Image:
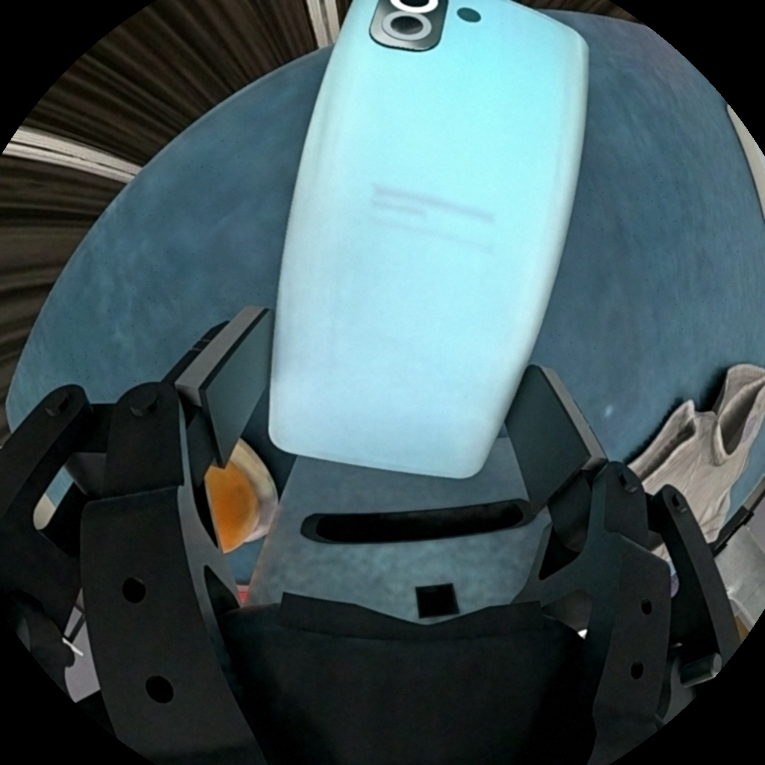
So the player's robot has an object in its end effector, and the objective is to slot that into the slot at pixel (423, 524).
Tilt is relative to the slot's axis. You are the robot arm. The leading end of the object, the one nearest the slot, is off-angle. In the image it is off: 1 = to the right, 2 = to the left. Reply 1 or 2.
2
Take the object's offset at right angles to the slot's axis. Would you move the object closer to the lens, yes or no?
Yes
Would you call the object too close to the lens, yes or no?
No
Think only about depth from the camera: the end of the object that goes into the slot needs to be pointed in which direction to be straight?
Toward the camera
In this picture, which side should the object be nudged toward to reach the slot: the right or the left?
It should be nudged toward the right.
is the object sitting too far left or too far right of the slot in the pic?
too far left
